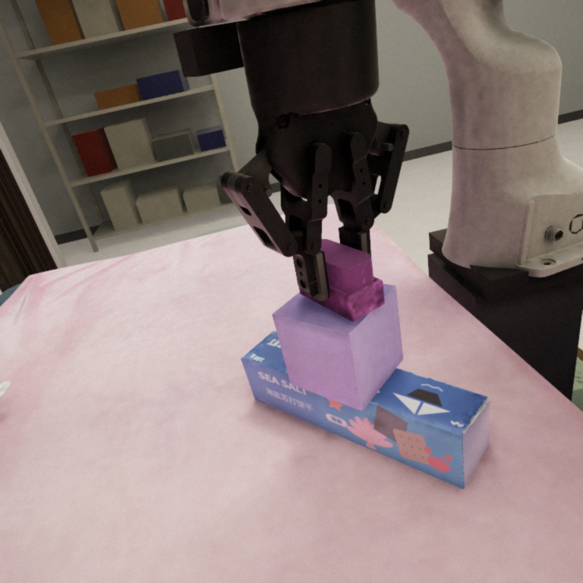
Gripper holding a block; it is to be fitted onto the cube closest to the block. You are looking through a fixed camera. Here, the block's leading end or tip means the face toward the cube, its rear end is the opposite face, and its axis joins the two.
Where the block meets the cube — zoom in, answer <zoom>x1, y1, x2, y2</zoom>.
<zoom>200, 120, 480, 400</zoom>
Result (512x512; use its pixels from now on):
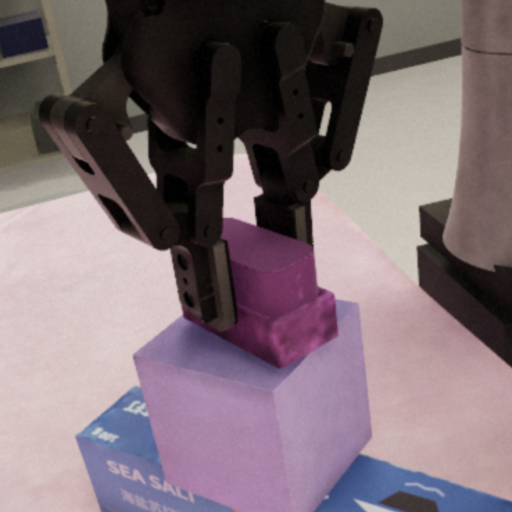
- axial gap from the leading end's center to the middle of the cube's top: 2.8 mm
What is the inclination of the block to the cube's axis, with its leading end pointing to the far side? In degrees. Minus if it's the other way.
1
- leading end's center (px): (257, 325)
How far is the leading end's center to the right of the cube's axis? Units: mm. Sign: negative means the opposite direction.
4.4
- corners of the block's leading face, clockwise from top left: (181, 317), (237, 288), (340, 335), (280, 370)
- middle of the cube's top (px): (246, 327)
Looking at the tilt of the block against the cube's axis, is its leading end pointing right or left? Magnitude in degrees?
1 degree left
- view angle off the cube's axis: 61 degrees
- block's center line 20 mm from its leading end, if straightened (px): (249, 281)
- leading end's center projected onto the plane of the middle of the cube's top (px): (258, 331)
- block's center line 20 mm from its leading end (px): (250, 282)
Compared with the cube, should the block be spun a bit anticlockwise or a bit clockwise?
anticlockwise
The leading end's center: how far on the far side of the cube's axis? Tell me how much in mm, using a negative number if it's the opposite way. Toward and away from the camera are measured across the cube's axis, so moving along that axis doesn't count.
-4.8
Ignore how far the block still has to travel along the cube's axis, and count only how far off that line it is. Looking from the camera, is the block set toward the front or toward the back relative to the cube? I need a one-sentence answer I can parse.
It is set toward the front.
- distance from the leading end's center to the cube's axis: 6.5 mm
